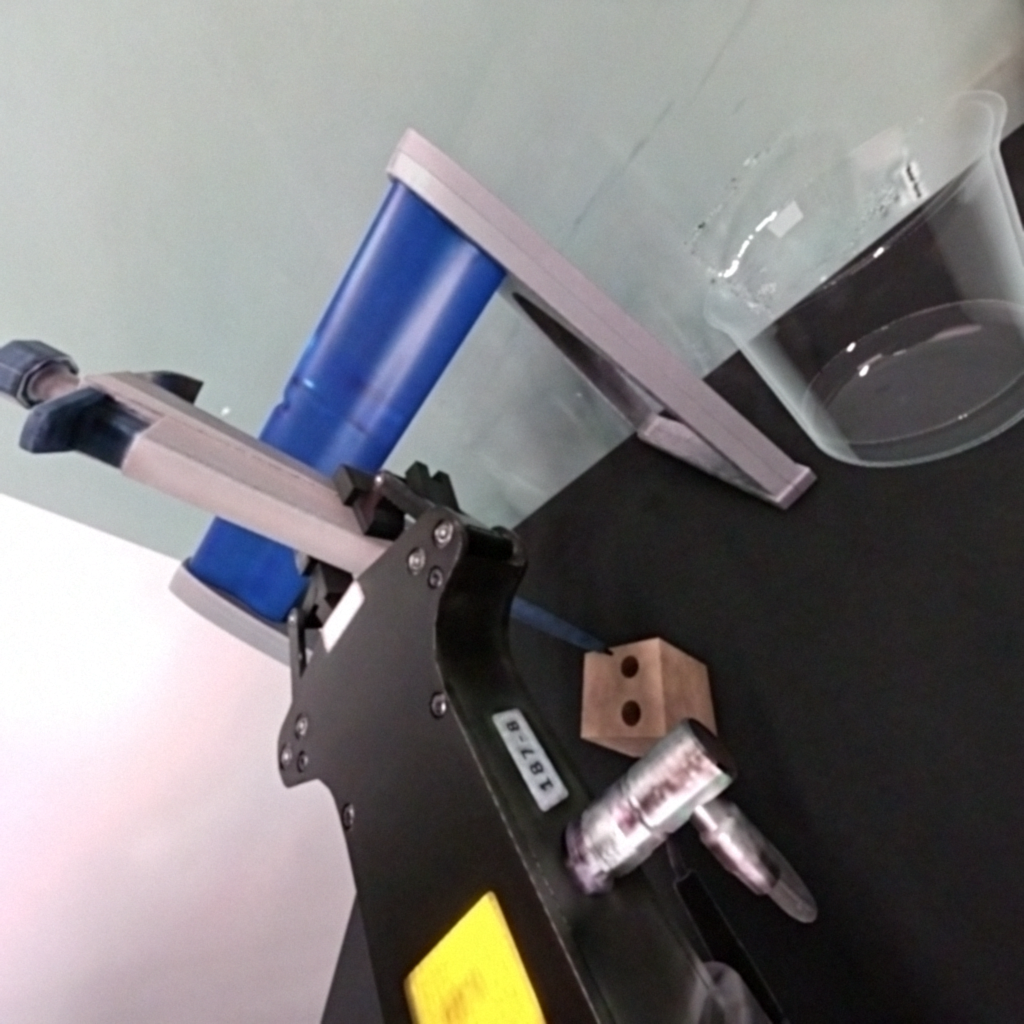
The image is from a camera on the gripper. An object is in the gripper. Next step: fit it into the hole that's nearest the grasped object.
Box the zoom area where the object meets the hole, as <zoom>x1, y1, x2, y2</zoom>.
<zoom>560, 610, 660, 710</zoom>
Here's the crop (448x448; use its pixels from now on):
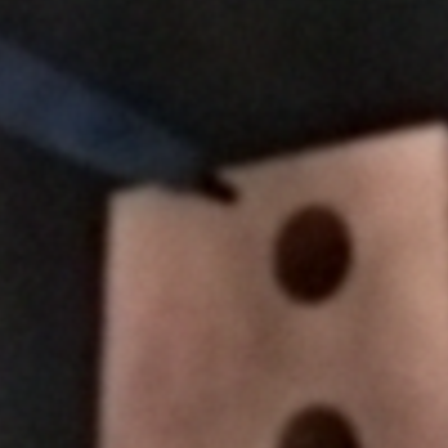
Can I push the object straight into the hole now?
Not yet. Move the object 1.7 mm toward the bottom of the picture and 4.0 mm nearer to the camera. Then guide it straight in.
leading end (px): [231, 196]
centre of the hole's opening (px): [311, 254]
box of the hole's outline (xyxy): [271, 203, 354, 306]
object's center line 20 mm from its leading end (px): [118, 141]
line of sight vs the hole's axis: 41°
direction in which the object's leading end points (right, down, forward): [0.78, 0.48, 0.40]
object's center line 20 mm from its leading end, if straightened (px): [117, 138]
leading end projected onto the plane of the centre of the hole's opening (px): [293, 228]
